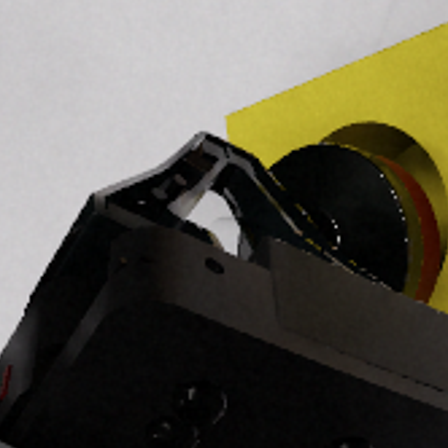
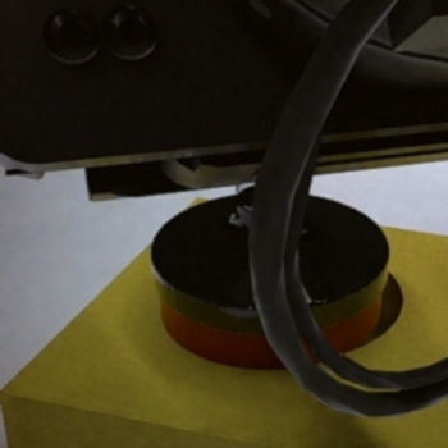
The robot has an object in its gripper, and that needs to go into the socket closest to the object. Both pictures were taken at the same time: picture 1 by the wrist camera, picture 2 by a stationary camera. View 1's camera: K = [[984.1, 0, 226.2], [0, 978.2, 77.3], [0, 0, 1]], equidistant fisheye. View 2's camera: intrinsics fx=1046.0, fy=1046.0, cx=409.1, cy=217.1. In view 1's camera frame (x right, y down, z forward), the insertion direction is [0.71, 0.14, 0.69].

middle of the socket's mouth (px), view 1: (361, 225)
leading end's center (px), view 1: (356, 251)
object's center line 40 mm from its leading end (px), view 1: (247, 251)
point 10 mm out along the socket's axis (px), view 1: (336, 224)
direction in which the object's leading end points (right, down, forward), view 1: [0.69, 0.14, 0.71]
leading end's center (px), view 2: (271, 305)
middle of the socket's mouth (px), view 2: (289, 296)
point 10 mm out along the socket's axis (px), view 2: (289, 258)
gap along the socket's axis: 0.9 mm
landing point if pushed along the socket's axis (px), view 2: (272, 308)
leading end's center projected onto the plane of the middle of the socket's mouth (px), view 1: (358, 251)
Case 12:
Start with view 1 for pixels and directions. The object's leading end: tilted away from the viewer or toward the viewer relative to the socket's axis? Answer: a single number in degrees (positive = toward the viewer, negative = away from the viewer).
-1
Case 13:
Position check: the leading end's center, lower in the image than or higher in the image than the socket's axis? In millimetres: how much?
lower, 6.5 mm
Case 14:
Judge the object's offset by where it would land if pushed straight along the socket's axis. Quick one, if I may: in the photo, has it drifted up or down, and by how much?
Down, 6.5 mm
